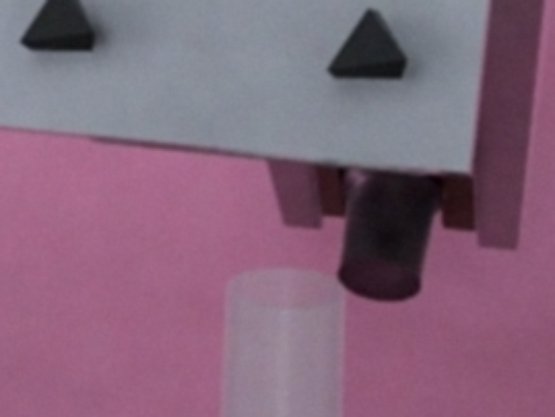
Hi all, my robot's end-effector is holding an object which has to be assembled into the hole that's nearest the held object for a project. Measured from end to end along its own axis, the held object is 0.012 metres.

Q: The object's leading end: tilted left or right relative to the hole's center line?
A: Left
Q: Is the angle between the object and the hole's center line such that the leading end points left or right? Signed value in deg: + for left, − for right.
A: 7
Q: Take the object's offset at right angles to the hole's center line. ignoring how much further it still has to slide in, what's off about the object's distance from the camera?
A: it's too far
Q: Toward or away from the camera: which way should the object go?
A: Toward the camera
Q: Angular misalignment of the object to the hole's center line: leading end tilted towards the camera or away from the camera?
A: Towards
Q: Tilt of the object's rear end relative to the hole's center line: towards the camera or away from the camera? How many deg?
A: Away, 10 degrees
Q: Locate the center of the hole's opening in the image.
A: (285, 289)
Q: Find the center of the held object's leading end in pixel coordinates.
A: (379, 280)
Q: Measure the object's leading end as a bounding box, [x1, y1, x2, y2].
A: [336, 257, 422, 302]
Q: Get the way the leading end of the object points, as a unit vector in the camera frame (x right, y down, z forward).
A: [-0.23, 0.82, -0.52]
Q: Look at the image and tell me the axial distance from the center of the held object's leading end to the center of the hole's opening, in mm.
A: 3.5 mm
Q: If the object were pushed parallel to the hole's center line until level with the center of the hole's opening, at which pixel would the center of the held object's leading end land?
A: (378, 319)
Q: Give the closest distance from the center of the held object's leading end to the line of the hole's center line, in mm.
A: 9.8 mm
